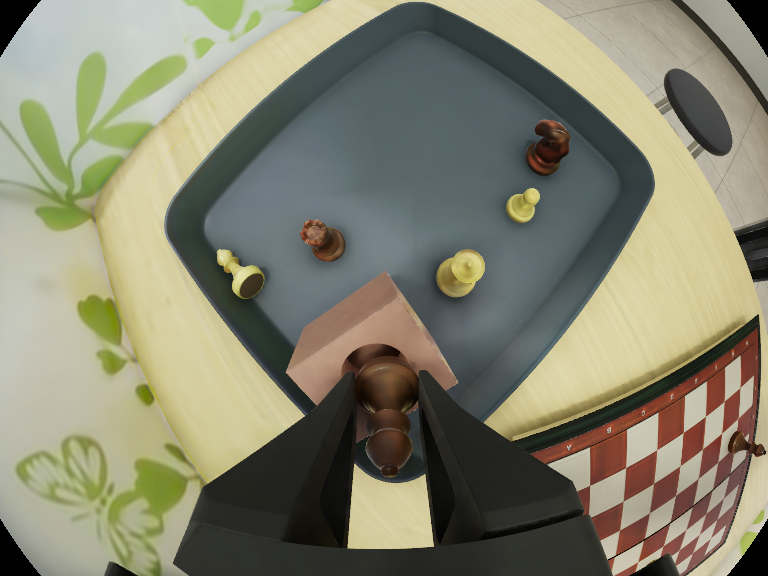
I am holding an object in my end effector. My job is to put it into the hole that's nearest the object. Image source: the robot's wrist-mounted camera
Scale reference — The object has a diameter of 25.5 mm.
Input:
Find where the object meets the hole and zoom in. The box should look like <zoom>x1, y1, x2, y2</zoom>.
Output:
<zoom>280, 280, 490, 490</zoom>
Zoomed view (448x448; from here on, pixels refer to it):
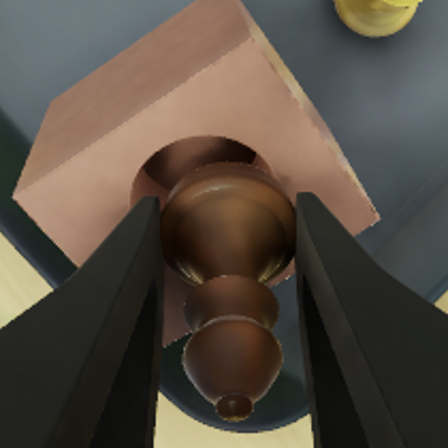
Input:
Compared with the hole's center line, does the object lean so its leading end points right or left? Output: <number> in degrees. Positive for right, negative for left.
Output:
4.5
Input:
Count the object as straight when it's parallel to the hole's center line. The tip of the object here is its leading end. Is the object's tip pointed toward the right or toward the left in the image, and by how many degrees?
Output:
Toward the right, 4.5°
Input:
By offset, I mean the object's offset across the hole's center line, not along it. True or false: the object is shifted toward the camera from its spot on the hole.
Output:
False
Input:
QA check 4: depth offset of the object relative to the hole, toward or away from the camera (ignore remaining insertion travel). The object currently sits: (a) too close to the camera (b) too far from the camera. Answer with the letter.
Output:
b
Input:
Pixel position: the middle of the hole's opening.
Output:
(204, 202)
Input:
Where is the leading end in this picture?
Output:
(228, 216)
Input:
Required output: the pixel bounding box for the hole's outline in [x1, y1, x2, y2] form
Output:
[130, 135, 278, 262]
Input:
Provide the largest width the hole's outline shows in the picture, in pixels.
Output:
149
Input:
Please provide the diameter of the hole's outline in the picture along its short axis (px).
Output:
126
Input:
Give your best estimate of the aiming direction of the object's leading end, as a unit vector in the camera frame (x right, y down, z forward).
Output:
[-0.01, -0.24, 0.97]
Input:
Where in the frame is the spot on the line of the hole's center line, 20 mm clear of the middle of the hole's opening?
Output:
(212, 263)
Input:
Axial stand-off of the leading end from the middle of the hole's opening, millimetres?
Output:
3 mm
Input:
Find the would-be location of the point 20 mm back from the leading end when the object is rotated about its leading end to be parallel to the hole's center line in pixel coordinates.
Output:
(240, 280)
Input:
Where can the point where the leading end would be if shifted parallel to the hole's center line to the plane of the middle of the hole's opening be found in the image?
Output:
(226, 207)
